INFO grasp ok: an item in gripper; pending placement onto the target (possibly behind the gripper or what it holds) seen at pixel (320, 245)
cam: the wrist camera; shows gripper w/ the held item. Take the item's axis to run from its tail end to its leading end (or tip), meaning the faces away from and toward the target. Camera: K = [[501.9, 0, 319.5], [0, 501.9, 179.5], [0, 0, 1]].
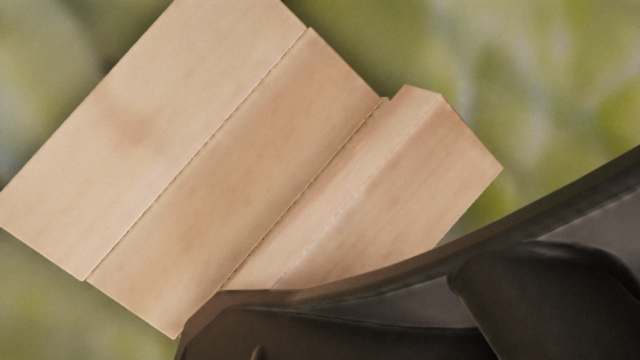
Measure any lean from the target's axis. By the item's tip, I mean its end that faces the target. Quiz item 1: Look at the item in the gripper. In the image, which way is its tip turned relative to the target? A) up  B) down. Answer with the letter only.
A
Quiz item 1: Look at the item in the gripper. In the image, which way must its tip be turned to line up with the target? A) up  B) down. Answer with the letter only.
B
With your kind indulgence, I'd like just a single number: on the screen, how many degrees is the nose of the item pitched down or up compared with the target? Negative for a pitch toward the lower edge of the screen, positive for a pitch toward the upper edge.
+8.6°
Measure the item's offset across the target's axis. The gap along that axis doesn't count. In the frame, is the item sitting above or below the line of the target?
Above
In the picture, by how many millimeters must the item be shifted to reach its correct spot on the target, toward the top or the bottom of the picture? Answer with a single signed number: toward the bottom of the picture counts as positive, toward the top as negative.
+3.0 mm
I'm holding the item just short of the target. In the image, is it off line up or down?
up
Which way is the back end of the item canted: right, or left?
It's canted right.
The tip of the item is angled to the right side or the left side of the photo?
It is angled to the left side.
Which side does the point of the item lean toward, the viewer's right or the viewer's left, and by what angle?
The viewer's left, 4.9°
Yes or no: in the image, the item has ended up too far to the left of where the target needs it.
No
